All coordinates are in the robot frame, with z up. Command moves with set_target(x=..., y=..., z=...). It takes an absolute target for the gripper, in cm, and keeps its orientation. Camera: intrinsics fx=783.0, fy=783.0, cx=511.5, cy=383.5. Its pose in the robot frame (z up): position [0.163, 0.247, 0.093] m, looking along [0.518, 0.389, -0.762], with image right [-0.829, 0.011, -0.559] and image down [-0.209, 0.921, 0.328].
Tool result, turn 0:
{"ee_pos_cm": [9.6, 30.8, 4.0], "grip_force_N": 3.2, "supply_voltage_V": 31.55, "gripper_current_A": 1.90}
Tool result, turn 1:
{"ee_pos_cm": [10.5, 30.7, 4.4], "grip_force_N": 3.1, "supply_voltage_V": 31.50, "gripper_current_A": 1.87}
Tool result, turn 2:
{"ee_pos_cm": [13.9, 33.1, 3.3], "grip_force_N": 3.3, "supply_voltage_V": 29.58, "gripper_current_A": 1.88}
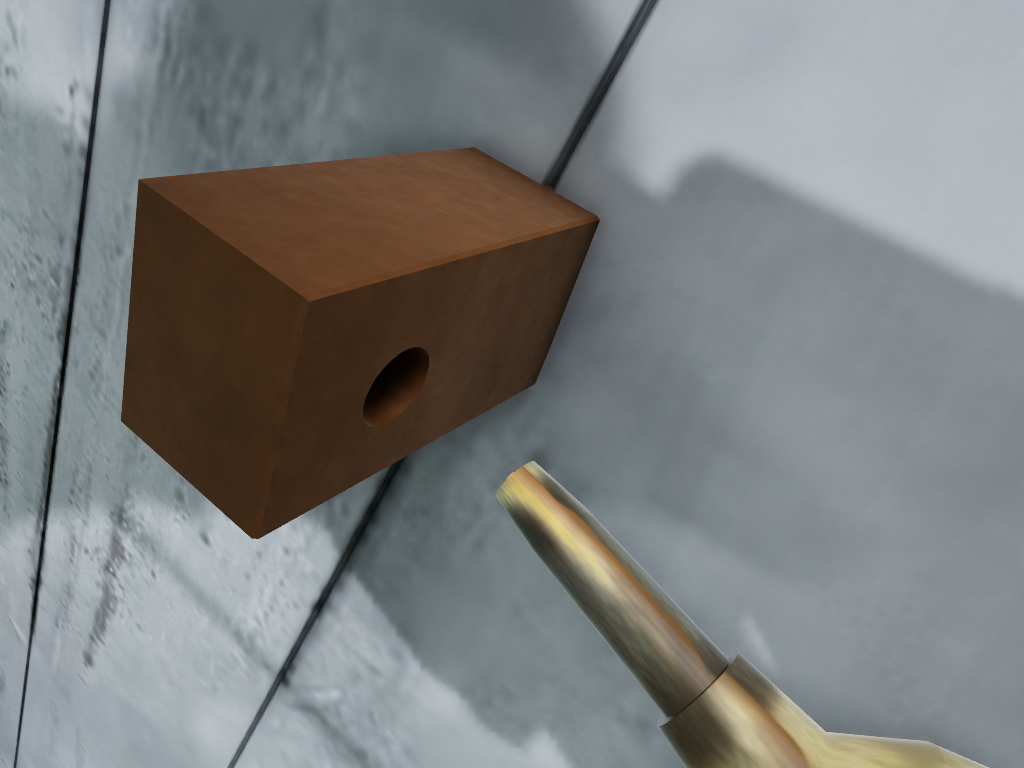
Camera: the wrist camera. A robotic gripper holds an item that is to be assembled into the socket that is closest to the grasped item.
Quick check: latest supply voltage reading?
29.58 V
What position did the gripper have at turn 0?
[9.6, 30.8, 4.0]
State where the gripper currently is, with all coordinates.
[13.9, 33.1, 3.3]
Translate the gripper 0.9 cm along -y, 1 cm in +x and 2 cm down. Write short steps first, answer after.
Now at [13.9, 33.1, 3.3]
Move by [1.0, -0.9, -2.0]
x: 13.9 + 1.0 = 14.9
y: 33.1 - 0.9 = 32.2
z: 3.3 - 2.0 = 1.3
=> set_target(x=14.9, y=32.2, z=1.3)
